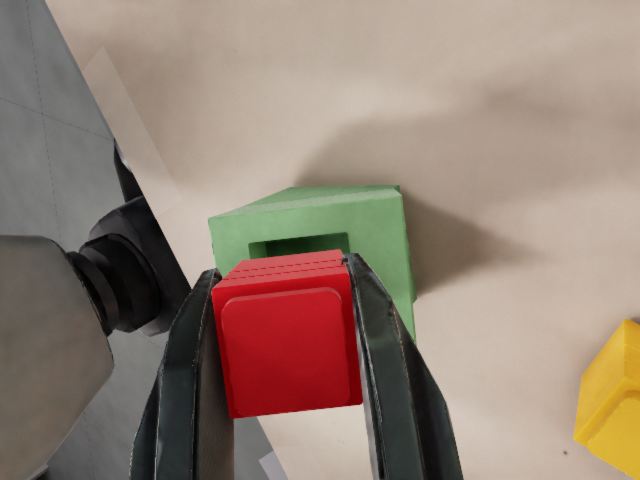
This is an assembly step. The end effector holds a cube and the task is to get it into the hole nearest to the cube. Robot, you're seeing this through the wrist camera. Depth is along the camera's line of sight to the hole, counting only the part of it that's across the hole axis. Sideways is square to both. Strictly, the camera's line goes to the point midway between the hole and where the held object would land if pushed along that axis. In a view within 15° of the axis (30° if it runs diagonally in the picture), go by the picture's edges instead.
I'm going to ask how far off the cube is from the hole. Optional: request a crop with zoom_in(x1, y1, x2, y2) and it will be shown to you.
zoom_in(190, 140, 430, 380)
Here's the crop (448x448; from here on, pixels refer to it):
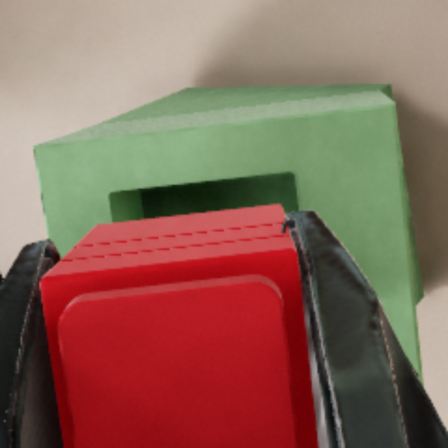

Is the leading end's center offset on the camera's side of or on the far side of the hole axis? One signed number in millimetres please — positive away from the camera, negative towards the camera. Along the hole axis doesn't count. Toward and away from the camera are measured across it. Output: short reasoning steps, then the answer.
Leading end at x=198, y=307, hole at x=212, y=273
Gap along the axis ≈ 15.9 mm
Pushed straight in, it lands at x=211, y=281
Its miss has a component of 7.9 px away from the camera
Scale that way ≈ 5.18 px/mm
Offset = 7.9 / 5.18 = 1.5 mm
=> 1.5

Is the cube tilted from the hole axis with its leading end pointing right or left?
left

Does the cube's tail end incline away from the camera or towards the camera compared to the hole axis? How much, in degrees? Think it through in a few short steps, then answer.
If it were straight, the cube would be seen about 19° from end-on
It's seen about 15° from end-on
Its tail end leans 19 - 15 = 4° towards the camera, so its leading end points away from the camera
=> towards, 4°

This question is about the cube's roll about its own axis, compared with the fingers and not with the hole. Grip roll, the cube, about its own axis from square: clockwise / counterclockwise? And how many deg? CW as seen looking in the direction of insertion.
0°

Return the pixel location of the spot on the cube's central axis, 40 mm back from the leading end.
x=182, y=393

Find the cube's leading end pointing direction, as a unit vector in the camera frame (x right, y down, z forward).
[0.00, -0.12, 0.99]

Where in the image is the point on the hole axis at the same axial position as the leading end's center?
x=200, y=298

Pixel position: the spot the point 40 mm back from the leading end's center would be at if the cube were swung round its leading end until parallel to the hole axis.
x=151, y=404
